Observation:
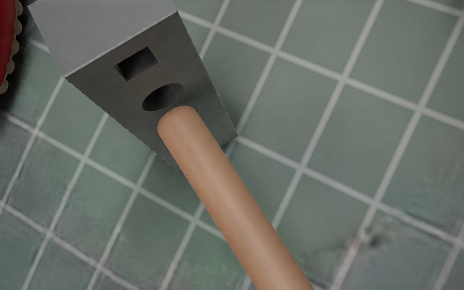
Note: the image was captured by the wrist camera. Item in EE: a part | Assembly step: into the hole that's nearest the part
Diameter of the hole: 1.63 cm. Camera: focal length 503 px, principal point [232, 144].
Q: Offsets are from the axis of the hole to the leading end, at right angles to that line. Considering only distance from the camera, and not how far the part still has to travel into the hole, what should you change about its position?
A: Move it closer to the camera

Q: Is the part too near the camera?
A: No

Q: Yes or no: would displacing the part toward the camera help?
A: Yes

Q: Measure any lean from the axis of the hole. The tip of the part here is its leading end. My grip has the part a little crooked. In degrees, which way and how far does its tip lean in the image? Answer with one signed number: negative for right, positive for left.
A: 3°

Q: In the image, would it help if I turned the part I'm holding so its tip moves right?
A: Yes

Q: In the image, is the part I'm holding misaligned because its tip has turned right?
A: No
